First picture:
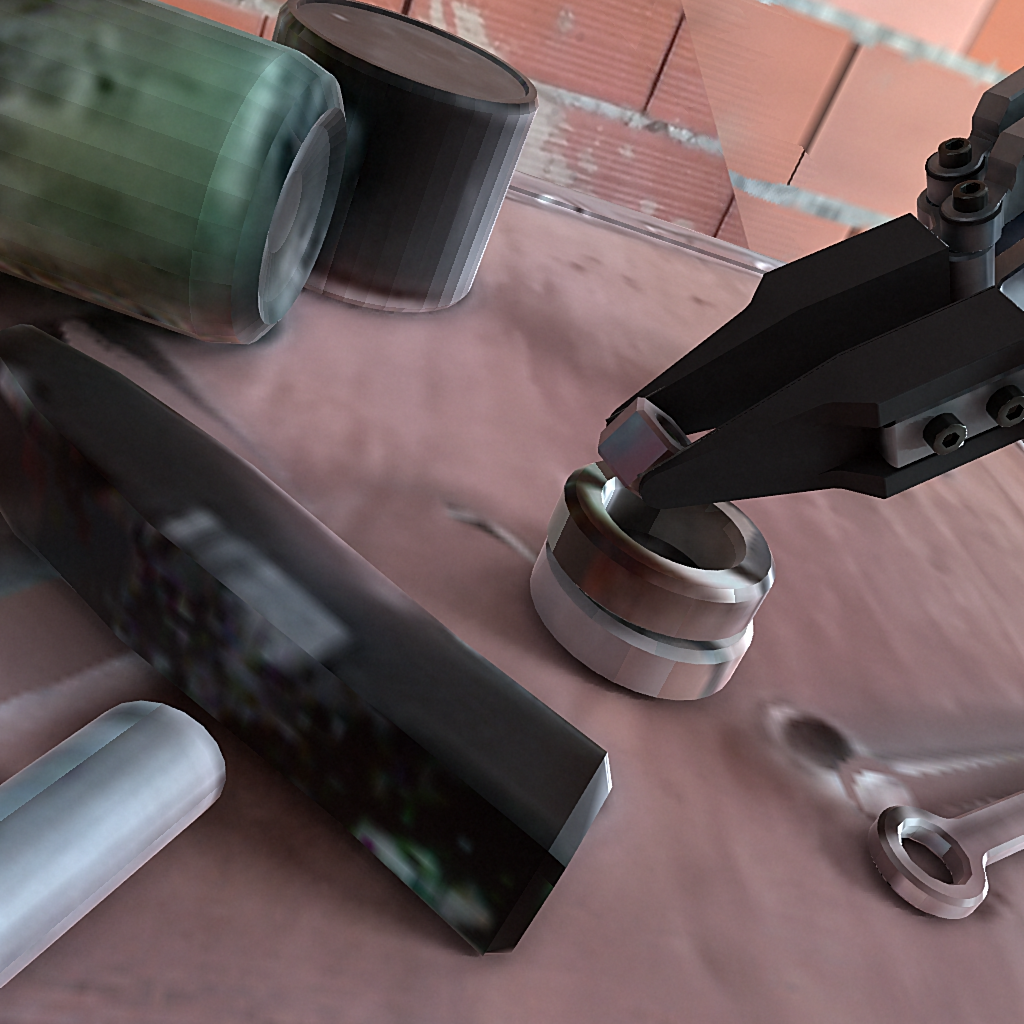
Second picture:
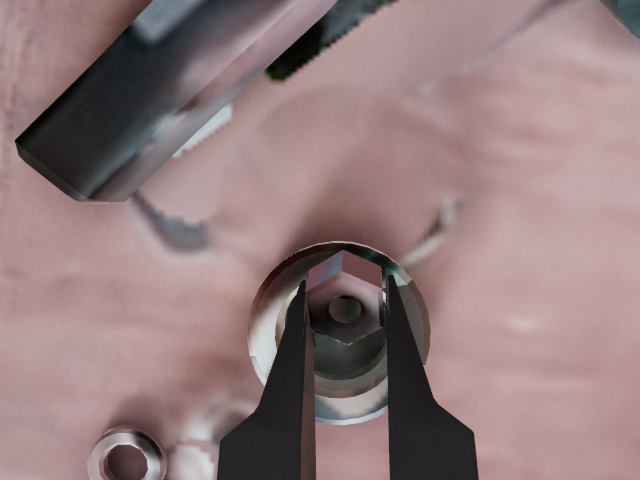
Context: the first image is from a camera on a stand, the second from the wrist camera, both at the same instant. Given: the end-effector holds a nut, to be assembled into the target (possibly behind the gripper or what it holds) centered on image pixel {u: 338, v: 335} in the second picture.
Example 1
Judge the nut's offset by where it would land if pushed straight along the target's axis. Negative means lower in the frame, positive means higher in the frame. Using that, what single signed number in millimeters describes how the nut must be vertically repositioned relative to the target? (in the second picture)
-11 mm
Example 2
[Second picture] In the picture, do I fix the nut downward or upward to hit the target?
Fix it downward in the picture.
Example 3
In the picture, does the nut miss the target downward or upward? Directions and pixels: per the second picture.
It misses upward in the picture.
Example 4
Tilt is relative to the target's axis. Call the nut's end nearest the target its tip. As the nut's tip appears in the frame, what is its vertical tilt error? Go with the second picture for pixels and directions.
Tip tilted up
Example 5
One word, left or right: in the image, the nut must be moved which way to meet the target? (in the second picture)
left
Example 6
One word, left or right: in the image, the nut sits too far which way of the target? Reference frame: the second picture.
right
